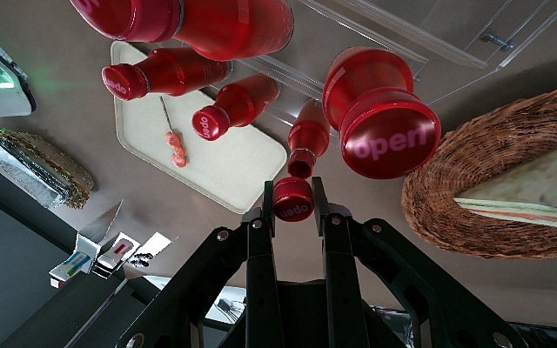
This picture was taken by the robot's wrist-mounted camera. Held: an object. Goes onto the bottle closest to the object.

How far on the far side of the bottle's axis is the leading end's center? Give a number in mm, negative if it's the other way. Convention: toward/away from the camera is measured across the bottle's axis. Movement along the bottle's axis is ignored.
-4.0
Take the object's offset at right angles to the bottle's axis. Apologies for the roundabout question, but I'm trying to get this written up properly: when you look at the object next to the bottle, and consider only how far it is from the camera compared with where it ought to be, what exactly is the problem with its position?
It's too close to the camera
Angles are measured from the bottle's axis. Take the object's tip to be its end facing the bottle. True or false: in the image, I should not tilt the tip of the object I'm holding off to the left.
True
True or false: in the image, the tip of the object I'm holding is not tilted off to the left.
False
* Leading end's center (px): (292, 192)
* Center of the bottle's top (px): (299, 170)
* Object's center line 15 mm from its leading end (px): (292, 207)
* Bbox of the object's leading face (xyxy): [272, 176, 311, 206]
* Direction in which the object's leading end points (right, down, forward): [0.02, -0.58, 0.82]
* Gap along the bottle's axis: 36.1 mm
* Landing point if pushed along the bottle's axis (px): (299, 166)
